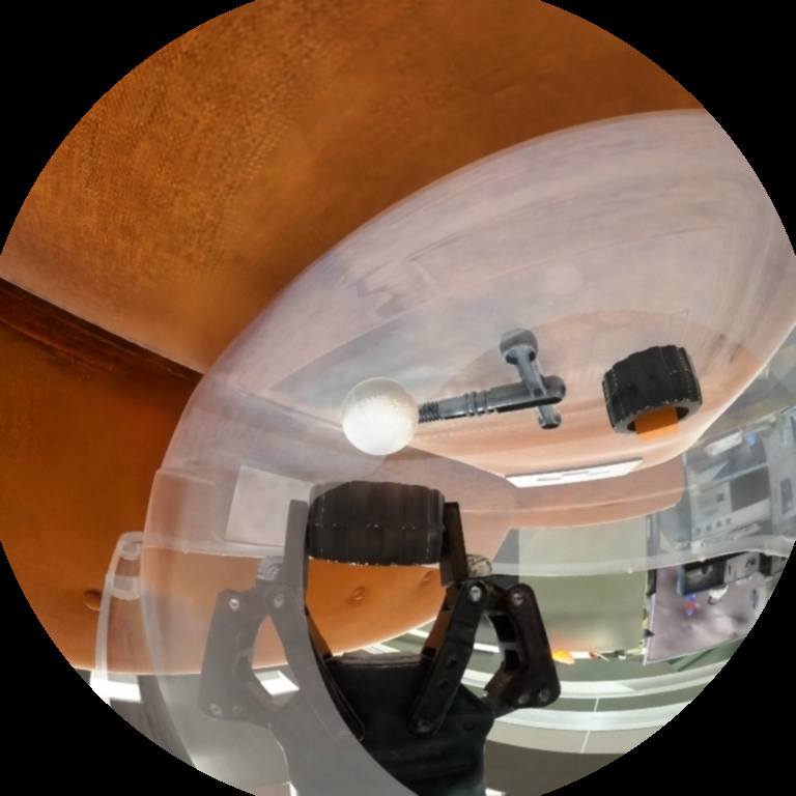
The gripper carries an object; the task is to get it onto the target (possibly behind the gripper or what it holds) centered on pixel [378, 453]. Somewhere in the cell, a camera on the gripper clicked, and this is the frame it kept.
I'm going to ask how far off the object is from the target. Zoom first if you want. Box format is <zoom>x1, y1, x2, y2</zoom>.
<zoom>260, 380, 470, 590</zoom>
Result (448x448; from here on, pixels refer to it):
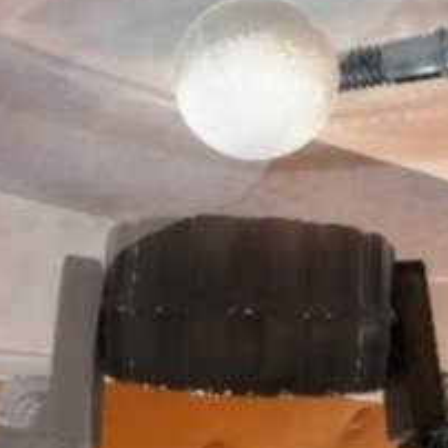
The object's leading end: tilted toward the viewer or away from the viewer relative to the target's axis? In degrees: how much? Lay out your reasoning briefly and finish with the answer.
If it were straight, the object would be seen about 85° from end-on
It's seen about 80° from end-on
Its back end leans 85 - 80 = 5° toward the viewer, so its leading end points away from the viewer
Answer: 5° away
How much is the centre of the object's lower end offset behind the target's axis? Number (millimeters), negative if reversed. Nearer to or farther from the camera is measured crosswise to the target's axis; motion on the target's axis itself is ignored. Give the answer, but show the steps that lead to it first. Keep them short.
Leading end at (250, 243), target at (253, 156)
Gap along the axis ≈ 18.1 mm
Pushed straight on, it lands at (253, 162)
Its miss has a component of 6.0 px away from the viewer
Scale that way ≈ 0.98 px/mm
Offset = 6.0 / 0.98 = 6.1 mm
Answer: 6.1
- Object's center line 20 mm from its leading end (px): (247, 335)
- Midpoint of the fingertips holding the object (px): (243, 260)
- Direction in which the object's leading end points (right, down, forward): [0.02, -0.87, 0.49]
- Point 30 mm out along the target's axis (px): (249, 298)
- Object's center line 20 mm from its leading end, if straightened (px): (248, 335)
